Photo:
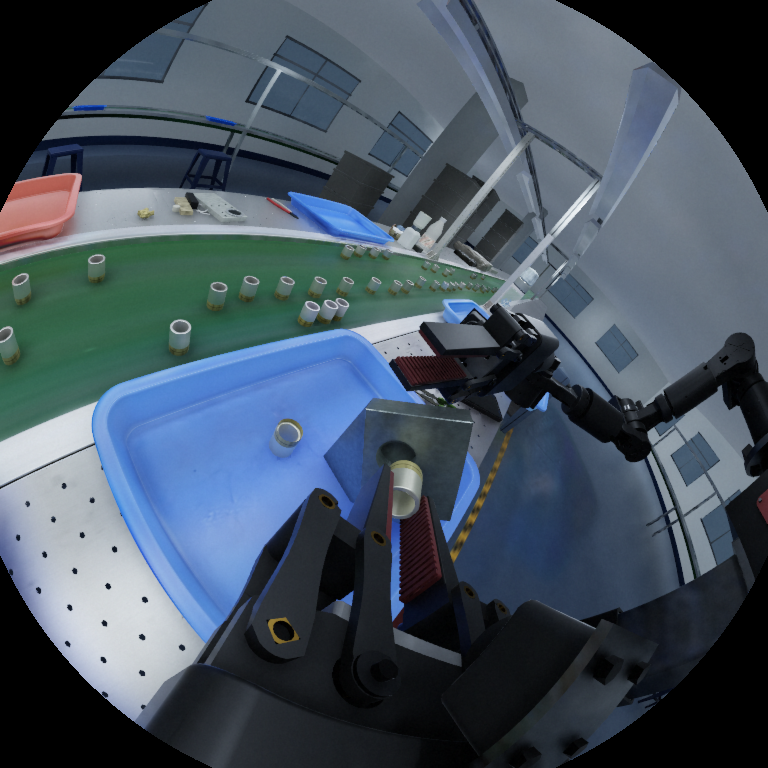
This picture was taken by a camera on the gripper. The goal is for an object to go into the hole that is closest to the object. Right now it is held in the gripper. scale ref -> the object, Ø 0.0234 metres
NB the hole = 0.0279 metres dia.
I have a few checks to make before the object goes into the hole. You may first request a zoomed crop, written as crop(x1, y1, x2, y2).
crop(340, 420, 450, 530)
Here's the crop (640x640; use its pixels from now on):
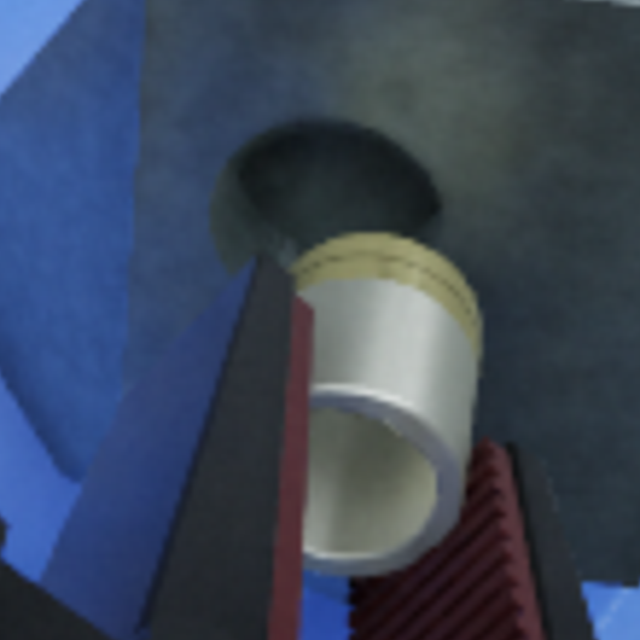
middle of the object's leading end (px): [374, 324]
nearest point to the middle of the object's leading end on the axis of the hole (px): [308, 293]
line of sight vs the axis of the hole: 29 deg
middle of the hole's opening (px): [325, 225]
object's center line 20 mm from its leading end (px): [353, 428]
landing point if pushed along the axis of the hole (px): [388, 254]
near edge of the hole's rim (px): [348, 121]
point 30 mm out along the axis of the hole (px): [289, 362]
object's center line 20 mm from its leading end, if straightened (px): [355, 427]

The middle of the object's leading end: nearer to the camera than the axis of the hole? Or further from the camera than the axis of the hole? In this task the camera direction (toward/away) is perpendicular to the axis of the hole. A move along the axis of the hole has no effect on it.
further

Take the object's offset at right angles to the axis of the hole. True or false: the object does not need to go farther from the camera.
True
